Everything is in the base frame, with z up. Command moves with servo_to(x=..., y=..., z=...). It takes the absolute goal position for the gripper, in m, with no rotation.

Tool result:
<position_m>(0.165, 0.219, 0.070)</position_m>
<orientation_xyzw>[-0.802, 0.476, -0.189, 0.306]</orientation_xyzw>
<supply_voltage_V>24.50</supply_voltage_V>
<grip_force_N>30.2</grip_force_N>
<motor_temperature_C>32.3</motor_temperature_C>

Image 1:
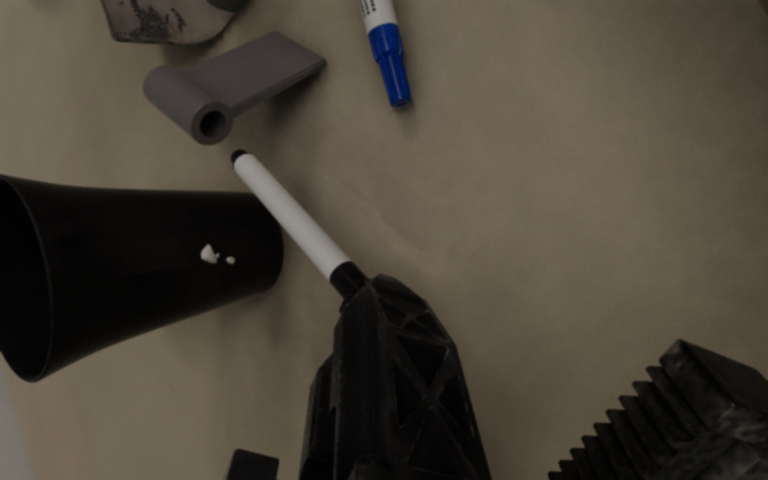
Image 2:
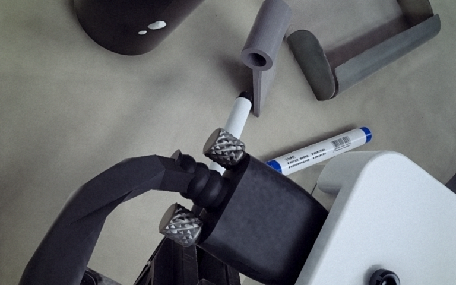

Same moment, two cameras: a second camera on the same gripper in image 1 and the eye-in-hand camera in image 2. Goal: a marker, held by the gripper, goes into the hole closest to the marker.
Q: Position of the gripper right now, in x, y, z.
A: (0.165, 0.219, 0.070)

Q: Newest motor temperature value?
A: 32.3 C
